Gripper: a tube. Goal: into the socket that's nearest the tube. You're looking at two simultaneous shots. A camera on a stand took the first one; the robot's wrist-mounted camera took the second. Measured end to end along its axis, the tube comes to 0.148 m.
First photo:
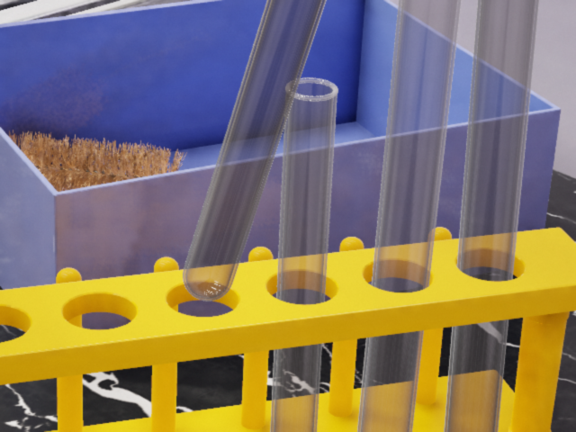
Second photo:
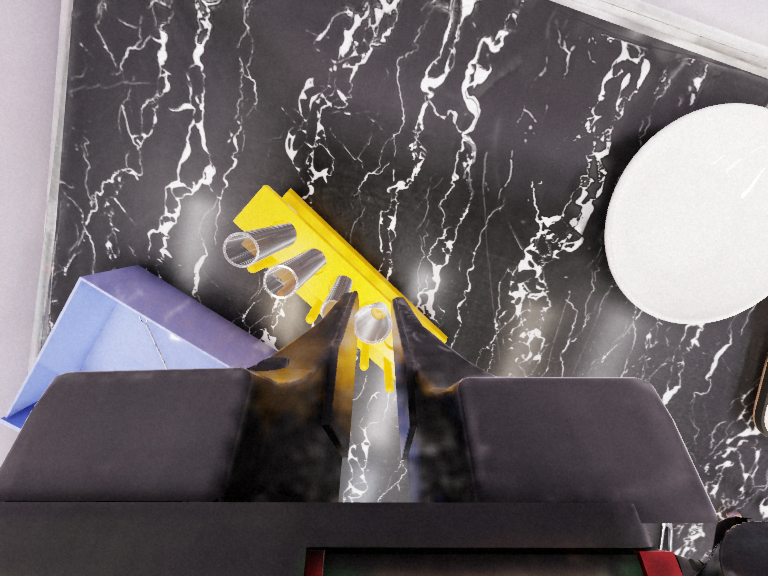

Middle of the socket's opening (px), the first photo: [202, 298]
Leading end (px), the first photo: [201, 295]
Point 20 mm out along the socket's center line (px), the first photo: [204, 239]
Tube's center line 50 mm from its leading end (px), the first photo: [246, 155]
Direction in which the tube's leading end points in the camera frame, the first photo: [-0.28, 0.82, 0.51]
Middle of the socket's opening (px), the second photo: [369, 313]
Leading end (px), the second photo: [379, 311]
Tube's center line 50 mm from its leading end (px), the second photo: [378, 313]
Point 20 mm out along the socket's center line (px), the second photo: [369, 321]
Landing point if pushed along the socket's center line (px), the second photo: [379, 309]
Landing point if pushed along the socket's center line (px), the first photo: [201, 312]

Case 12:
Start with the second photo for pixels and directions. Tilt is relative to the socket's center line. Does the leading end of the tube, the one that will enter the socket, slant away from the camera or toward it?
away

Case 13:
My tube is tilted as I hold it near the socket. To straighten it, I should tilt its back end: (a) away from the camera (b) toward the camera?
a

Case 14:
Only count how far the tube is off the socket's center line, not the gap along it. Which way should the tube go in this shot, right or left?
It should go left.

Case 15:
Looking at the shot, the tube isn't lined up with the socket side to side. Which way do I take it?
Left

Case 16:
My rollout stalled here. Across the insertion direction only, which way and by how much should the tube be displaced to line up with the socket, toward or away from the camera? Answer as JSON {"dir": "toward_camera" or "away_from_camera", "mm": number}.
{"dir": "away_from_camera", "mm": 4}

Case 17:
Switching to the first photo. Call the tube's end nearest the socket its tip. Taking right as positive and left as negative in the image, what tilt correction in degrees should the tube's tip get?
13°

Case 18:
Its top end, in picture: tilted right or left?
right

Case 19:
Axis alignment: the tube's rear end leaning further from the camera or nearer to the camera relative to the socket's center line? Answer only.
Nearer

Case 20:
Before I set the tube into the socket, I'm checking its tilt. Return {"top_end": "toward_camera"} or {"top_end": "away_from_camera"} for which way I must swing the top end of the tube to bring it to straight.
{"top_end": "away_from_camera"}
